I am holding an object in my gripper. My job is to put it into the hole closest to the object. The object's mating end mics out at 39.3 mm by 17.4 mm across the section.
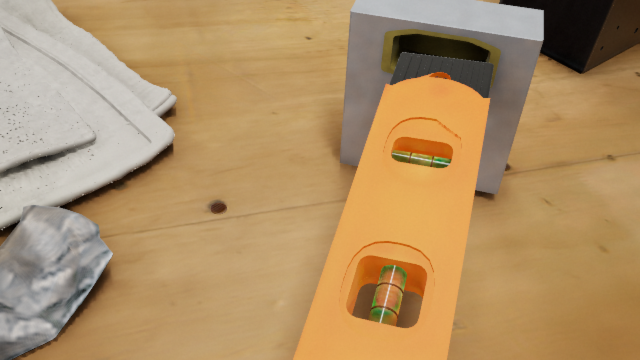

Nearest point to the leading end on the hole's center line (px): (435, 73)
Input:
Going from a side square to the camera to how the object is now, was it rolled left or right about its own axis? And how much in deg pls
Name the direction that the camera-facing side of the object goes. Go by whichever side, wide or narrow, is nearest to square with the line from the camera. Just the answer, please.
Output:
Left, 6°
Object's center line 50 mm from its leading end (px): (425, 145)
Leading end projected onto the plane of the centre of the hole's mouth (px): (449, 50)
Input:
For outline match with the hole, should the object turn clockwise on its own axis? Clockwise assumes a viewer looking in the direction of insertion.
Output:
Yes
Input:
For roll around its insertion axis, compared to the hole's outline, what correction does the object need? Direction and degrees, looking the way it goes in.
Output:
Clockwise 3°
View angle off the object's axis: 38°
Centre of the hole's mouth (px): (438, 59)
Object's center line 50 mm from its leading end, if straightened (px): (430, 129)
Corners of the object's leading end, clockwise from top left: (401, 50), (494, 62), (491, 78), (400, 66)
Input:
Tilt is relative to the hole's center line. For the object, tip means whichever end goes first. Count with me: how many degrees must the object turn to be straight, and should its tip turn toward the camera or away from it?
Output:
9 degrees, away from the camera.
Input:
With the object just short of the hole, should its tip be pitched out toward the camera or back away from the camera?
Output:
Back away from the camera
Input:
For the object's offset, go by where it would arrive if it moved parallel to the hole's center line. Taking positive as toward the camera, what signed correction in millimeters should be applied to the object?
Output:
-5.5 mm
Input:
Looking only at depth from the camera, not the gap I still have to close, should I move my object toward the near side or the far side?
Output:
Toward the far side.
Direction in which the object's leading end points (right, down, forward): [0.28, -0.73, 0.62]
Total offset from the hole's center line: 6.6 mm
